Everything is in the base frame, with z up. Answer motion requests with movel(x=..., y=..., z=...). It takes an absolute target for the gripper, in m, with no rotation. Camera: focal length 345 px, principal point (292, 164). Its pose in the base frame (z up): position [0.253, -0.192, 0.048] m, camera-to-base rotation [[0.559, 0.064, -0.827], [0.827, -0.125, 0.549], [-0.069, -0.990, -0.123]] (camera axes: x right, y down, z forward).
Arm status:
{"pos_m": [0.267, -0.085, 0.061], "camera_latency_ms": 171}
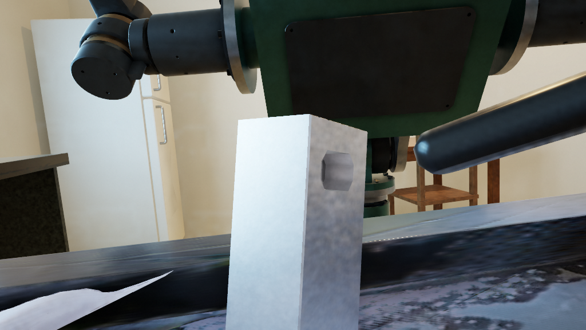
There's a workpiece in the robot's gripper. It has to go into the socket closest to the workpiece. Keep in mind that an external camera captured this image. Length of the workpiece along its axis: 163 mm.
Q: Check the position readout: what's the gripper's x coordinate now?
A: 0.267

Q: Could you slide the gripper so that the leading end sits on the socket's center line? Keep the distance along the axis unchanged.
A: movel(x=0.268, y=-0.089, z=0.057)
